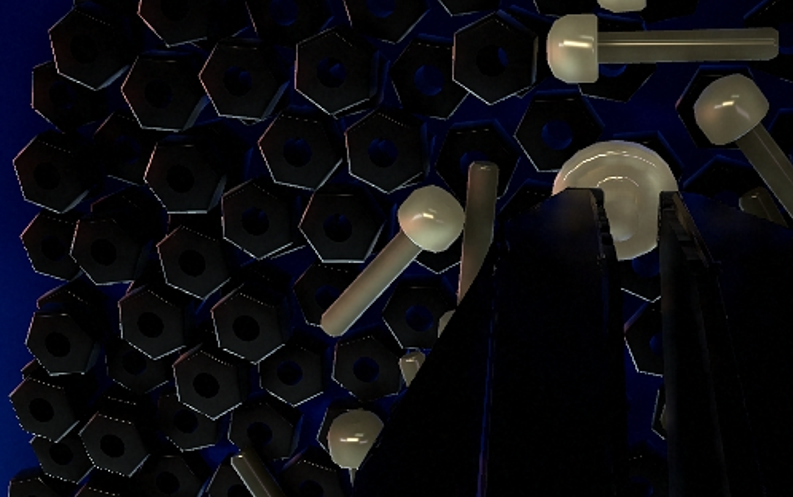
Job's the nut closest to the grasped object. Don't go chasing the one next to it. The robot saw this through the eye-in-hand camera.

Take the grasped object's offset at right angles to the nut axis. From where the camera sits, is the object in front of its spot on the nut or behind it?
behind

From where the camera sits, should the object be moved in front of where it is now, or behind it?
in front

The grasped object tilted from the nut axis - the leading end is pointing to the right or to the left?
left

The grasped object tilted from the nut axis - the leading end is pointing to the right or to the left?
left

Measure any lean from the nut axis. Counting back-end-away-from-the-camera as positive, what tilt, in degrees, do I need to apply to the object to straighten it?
-7 degrees
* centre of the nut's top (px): [637, 177]
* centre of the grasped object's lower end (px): [614, 197]
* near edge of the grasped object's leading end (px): [630, 141]
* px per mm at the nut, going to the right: 10.6
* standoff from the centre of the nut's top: 4.5 mm
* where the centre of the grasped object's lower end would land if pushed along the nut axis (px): [618, 184]
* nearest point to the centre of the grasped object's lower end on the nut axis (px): [634, 191]
